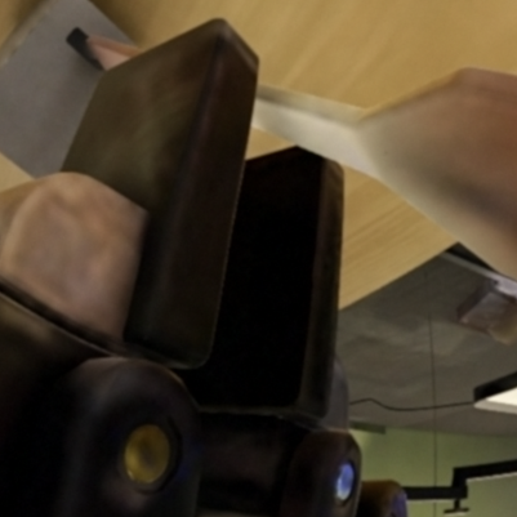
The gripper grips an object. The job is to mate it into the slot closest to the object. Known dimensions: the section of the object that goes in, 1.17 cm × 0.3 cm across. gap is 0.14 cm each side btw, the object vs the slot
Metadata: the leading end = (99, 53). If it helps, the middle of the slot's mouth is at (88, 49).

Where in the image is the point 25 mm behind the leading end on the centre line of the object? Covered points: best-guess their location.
(127, 62)
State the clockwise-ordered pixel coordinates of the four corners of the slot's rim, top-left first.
(76, 25), (112, 58), (100, 73), (63, 40)
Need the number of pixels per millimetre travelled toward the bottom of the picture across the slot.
3.5
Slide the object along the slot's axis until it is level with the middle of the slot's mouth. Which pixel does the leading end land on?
(95, 53)
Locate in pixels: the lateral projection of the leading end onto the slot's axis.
(92, 48)
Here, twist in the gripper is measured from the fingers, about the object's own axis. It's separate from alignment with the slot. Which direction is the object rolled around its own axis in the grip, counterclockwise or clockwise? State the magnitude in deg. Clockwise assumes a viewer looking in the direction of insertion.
10° clockwise
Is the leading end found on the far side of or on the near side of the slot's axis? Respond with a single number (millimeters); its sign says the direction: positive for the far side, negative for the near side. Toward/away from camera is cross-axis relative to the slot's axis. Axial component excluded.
1.9
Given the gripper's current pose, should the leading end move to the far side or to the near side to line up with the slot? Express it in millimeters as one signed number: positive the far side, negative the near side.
-1.9
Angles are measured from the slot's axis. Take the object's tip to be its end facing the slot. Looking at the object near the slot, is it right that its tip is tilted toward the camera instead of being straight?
No
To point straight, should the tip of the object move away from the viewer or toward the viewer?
toward
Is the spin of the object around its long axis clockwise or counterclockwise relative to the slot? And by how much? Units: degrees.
11° clockwise
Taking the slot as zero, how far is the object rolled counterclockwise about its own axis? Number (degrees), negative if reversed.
-11
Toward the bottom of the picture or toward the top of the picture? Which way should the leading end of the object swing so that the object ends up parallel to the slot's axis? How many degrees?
7° down
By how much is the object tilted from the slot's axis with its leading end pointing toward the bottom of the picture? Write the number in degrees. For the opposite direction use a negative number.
-7
